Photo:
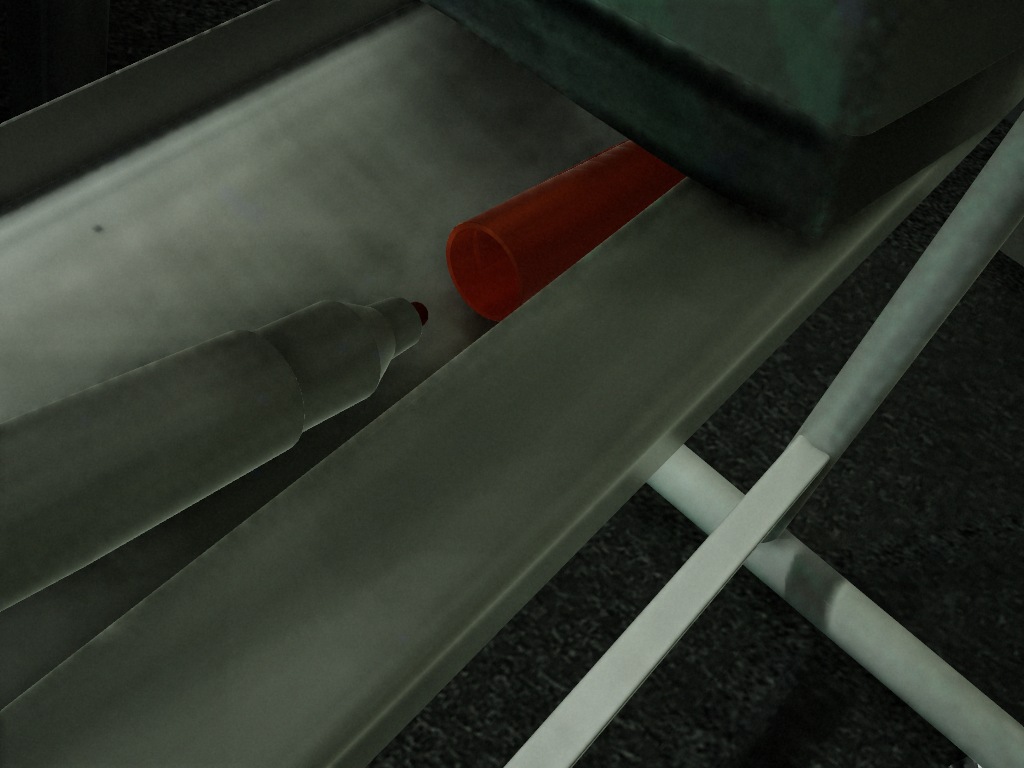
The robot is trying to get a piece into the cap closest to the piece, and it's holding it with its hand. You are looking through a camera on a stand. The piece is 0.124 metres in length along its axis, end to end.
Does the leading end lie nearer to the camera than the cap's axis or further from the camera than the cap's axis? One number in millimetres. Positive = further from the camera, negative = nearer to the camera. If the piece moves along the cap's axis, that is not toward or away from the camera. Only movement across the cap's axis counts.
-5.2
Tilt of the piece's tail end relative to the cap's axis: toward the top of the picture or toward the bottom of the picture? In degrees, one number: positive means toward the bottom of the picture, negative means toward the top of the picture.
-2
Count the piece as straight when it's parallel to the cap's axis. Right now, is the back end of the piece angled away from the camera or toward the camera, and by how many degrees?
Toward the camera, 8 degrees
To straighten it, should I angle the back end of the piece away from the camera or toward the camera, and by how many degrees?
Away from the camera, 8 degrees
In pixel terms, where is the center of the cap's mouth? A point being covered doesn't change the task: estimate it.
x=483, y=272
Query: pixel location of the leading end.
x=423, y=311
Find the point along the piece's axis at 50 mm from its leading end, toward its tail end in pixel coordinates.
x=123, y=455
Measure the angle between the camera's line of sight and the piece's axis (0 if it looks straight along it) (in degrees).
47°
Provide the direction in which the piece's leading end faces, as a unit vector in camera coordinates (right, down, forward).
[0.61, -0.36, 0.70]
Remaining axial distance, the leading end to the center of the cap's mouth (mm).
16.5 mm
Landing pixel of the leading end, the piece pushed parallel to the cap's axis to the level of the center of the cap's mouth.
x=505, y=265
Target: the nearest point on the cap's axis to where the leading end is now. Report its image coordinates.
x=402, y=317
